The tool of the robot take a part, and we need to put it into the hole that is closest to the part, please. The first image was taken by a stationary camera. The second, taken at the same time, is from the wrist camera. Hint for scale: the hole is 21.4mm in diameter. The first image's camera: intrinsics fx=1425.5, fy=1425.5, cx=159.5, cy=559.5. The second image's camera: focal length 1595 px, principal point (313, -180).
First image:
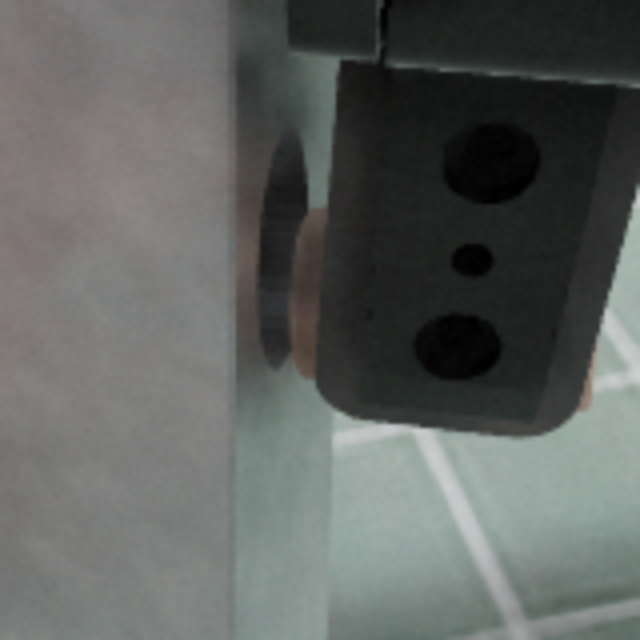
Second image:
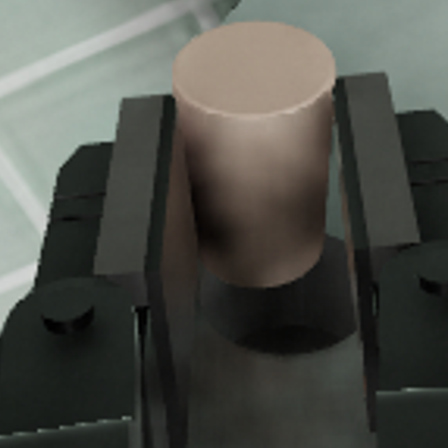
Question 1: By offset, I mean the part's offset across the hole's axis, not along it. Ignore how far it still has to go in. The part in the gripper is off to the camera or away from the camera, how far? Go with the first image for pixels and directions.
Away from the camera, 7 mm.
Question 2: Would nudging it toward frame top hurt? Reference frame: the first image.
No
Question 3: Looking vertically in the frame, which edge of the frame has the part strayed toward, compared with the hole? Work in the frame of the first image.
The bottom edge
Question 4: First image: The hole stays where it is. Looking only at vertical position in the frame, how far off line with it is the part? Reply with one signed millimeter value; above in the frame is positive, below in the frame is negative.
-4 mm
